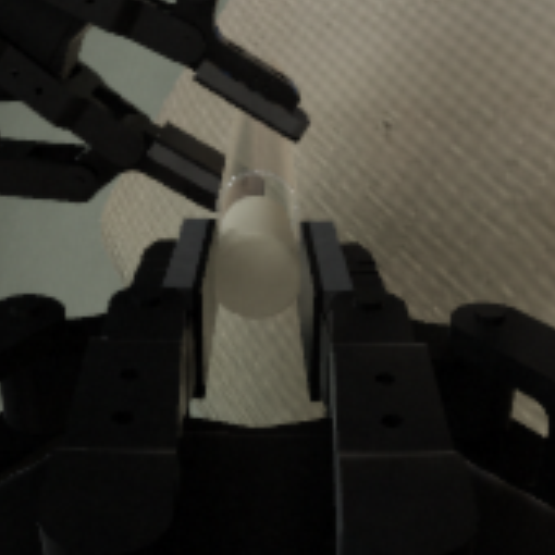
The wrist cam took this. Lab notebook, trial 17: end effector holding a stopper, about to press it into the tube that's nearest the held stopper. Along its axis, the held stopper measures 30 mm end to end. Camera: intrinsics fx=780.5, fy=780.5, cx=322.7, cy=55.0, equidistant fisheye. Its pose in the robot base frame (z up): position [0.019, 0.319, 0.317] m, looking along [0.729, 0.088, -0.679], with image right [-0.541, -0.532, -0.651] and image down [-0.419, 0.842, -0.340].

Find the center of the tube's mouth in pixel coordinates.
[257, 210]
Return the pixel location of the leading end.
[256, 226]
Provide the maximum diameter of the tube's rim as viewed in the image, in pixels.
72 px
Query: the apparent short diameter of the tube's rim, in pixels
67 px
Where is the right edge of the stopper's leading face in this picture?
[291, 228]
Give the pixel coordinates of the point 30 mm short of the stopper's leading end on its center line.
[255, 279]
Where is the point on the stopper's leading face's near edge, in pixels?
[258, 194]
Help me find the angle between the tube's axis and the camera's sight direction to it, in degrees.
20°
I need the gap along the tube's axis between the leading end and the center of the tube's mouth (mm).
6 mm
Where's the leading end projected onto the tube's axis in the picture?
[257, 218]
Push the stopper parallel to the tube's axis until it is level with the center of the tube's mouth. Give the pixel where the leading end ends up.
[257, 217]
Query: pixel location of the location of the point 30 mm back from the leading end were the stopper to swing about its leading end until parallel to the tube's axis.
[254, 279]
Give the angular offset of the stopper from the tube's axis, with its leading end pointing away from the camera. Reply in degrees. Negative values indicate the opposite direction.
0
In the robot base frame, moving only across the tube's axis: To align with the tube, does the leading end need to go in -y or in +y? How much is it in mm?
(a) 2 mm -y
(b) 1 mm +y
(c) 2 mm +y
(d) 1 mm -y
a
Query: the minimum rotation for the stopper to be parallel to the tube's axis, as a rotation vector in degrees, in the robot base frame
[0, 1, 0]
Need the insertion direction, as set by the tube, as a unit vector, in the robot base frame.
[0.82, 0.00, -0.58]
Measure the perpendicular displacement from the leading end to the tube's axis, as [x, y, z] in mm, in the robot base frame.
[0.5, -1.8, 0.7]
